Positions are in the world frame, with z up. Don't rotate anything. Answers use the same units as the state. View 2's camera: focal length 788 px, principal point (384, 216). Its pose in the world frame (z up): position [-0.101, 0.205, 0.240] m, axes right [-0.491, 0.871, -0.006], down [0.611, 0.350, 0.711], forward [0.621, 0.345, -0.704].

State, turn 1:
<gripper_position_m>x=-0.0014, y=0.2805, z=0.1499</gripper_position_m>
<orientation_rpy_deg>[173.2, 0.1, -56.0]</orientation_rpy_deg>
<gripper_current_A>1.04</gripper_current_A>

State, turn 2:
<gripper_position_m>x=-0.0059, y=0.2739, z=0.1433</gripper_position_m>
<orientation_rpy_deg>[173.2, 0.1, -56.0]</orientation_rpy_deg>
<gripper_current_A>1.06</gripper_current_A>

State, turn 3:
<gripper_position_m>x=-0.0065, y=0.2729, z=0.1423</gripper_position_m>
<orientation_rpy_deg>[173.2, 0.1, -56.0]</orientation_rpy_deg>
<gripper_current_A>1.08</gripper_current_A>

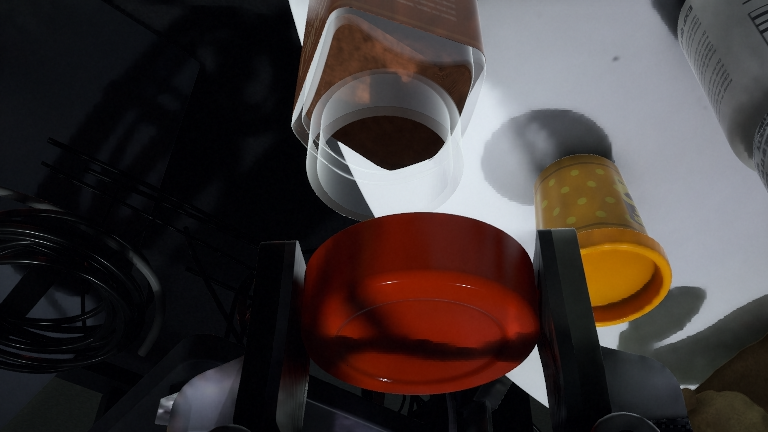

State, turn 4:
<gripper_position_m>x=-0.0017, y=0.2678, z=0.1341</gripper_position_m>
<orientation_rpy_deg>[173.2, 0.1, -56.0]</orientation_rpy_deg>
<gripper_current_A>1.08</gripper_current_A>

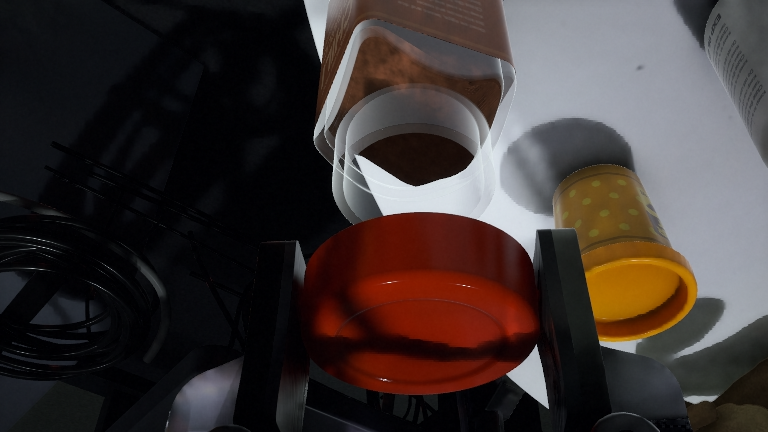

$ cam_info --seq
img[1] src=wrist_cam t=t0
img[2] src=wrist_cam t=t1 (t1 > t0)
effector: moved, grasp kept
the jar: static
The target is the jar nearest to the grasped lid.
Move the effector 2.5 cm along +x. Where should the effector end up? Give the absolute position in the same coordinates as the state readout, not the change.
x=0.0233, y=0.2678, z=0.1341
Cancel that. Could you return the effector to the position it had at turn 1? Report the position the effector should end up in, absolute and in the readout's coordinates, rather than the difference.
x=-0.0014, y=0.2805, z=0.1499
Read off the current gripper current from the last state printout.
1.08 A
